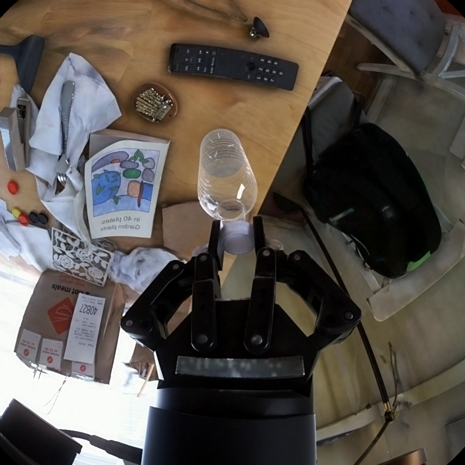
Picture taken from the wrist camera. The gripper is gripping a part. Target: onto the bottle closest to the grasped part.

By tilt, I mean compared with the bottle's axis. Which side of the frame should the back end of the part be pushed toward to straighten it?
Right

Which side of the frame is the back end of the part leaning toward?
Left
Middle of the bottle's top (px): (230, 212)
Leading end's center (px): (238, 233)
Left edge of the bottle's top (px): (215, 215)
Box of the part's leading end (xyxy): [220, 220, 256, 245]
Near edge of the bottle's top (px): (228, 200)
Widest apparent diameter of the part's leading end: 36 px
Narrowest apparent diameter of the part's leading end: 25 px
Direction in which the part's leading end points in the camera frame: [0.03, -0.70, 0.71]
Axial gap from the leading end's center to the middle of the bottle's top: 29.3 mm
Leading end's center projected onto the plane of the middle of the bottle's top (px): (234, 211)
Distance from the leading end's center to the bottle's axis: 3.3 mm
